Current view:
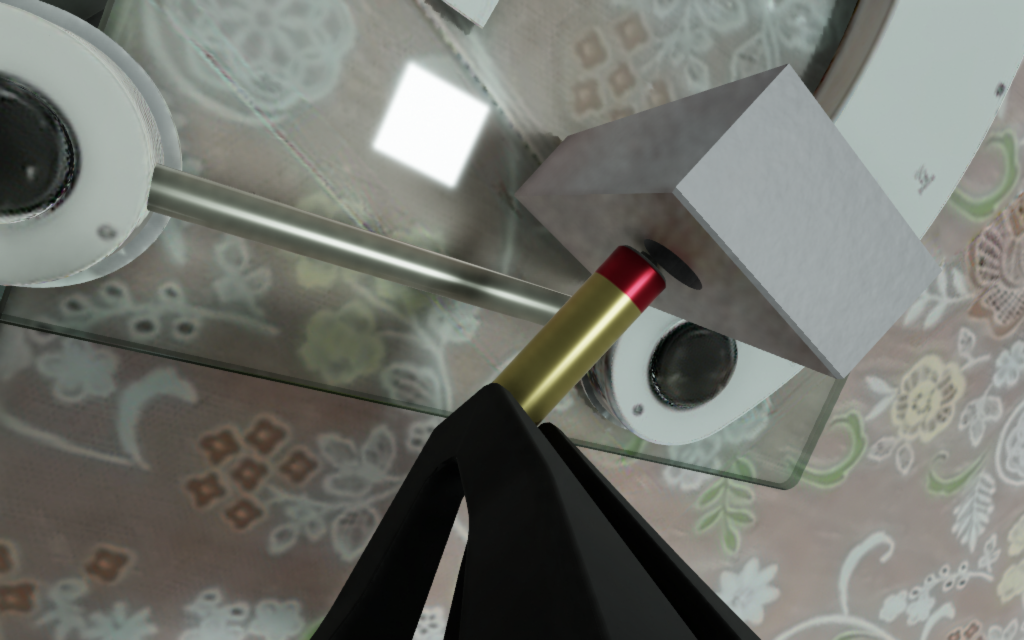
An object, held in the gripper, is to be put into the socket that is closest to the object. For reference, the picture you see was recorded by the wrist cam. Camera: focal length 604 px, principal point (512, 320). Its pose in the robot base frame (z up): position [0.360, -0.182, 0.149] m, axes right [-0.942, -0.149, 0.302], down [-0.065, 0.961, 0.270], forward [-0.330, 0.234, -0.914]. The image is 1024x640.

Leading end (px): (649, 258)
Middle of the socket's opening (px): (672, 264)
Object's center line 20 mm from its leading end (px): (566, 347)
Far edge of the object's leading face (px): (646, 263)
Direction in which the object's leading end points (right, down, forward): [0.68, -0.73, -0.01]
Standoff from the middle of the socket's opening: 0.05 cm
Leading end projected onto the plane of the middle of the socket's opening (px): (651, 256)
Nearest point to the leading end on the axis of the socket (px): (670, 267)
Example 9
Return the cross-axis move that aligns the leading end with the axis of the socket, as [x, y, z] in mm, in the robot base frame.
[-0.5, 0.3, 5.6]
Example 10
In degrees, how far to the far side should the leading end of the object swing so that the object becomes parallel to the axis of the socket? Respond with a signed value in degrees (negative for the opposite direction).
1
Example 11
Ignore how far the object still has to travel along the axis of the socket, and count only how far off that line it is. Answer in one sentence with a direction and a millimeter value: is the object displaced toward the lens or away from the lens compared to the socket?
It is displaced 4.5 mm away from the lens.
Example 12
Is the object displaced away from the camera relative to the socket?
Yes
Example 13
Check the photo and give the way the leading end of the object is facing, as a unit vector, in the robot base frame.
[-0.59, -0.81, 0.02]
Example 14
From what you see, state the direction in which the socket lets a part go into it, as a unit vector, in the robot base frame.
[-0.59, -0.81, 0.00]
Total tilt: 1°
